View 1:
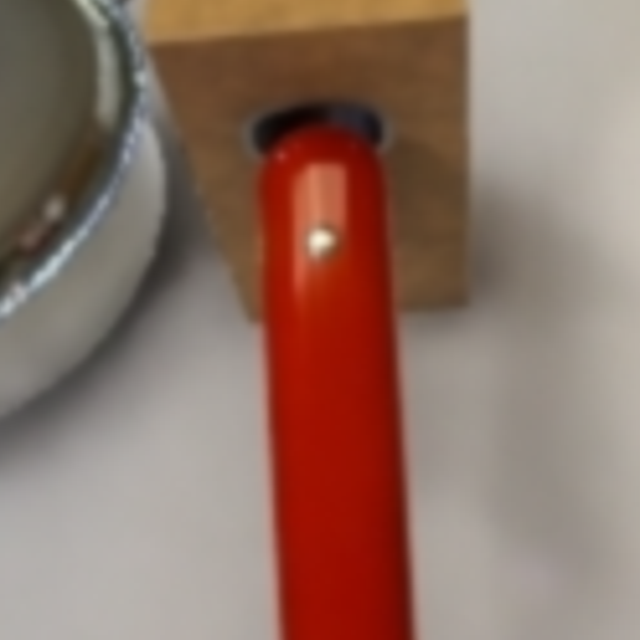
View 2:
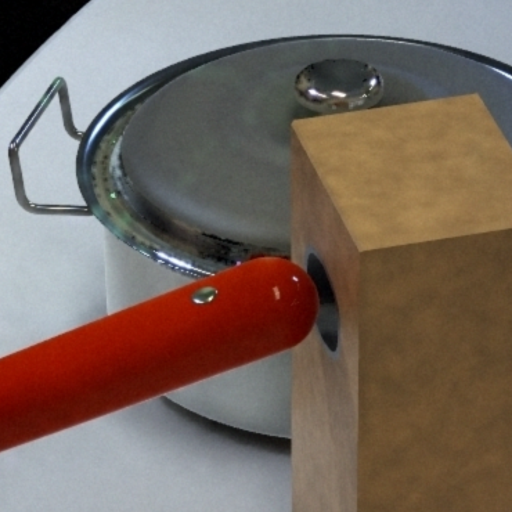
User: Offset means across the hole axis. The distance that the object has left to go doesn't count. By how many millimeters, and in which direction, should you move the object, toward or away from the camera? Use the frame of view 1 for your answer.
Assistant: 3.7 mm away from the camera

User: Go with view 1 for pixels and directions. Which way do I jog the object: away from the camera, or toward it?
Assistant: away

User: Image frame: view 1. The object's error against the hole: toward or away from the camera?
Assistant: Toward

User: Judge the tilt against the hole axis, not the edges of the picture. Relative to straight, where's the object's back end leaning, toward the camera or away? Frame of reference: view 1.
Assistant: It's leaning away from the camera.

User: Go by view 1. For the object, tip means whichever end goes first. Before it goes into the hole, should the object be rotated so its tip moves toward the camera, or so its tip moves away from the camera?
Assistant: It should be rotated so its tip moves away from the camera.

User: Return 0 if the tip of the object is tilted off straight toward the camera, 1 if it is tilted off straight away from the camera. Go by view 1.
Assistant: 0

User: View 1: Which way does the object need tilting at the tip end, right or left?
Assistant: Right

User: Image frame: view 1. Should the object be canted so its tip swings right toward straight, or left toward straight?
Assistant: Right

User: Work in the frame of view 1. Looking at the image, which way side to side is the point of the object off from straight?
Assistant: Left
